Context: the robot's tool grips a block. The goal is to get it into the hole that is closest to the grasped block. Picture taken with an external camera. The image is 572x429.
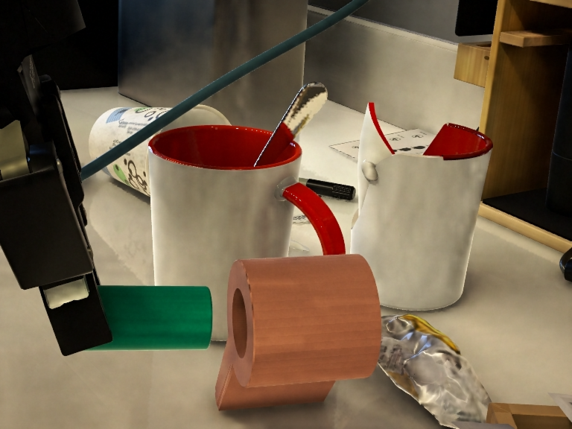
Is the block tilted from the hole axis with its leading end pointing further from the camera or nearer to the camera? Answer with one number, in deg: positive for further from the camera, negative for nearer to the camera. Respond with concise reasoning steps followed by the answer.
If it were straight, the block would be seen about 80° from end-on
It's seen about 81° from end-on
Its rear end leans 81 - 80 = 1° further from the camera, so its leading end points nearer to the camera
Answer: -1
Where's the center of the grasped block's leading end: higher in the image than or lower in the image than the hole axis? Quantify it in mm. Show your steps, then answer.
Leading end at [207, 317], hole at [239, 323]
Gap along the axis ≈ 14.9 mm
Pushed straight in, it lands at [240, 315]
Its miss has a component of 7.3 px toward the top of the picture
Scale that way ≈ 2.22 px/mm
Offset = 7.3 / 2.22 = 3.3 mm
Answer: higher, 3.3 mm
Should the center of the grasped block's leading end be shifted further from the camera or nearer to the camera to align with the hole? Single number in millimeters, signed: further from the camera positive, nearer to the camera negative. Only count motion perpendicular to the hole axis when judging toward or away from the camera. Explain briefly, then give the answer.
Leading end at [207, 317], hole at [239, 323]
Gap along the axis ≈ 14.9 mm
Pushed straight in, it lands at [240, 315]
Its miss has a component of 1.3 px nearer to the camera
Scale that way ≈ 0.45 px/mm
Offset = 1.3 / 0.45 = 2.9 mm
Answer: +2.9
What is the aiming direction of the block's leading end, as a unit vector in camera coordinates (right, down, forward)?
[0.97, 0.03, 0.24]
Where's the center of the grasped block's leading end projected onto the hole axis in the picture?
[206, 325]
